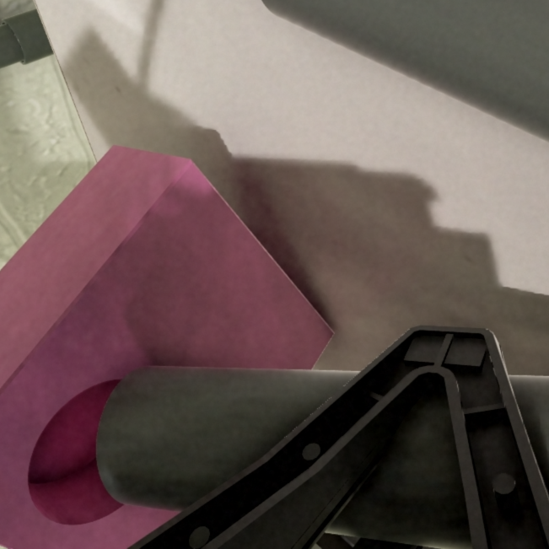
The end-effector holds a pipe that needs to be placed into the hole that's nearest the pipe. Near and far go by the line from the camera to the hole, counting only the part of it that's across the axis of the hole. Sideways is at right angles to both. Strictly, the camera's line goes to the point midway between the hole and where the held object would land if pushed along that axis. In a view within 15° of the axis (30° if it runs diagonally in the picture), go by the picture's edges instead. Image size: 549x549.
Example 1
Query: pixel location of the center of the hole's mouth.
x=103, y=451
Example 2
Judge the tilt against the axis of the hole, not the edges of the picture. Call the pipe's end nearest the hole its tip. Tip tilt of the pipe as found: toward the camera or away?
As found, the tip is tilted 4.4° toward the camera.
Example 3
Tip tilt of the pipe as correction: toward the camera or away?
As correction, the tip should be tilted 4.4° away from the camera.
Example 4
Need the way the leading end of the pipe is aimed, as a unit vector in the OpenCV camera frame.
[-0.91, 0.07, 0.40]
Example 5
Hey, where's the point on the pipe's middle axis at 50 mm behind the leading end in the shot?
x=381, y=452
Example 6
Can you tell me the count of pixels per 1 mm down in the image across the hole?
5.5
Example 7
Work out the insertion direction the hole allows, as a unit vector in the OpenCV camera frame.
[-0.72, -0.18, 0.67]
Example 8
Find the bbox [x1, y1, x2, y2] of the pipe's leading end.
[95, 365, 182, 504]
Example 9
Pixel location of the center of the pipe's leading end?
x=142, y=433
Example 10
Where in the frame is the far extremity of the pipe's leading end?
x=174, y=462
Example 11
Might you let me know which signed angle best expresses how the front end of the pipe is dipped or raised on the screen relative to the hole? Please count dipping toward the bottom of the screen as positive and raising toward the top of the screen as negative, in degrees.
+23.2°
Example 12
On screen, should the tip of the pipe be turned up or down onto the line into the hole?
up
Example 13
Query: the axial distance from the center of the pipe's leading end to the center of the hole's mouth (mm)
6 mm
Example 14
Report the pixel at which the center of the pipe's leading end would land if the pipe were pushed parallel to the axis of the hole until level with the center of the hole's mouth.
x=125, y=420
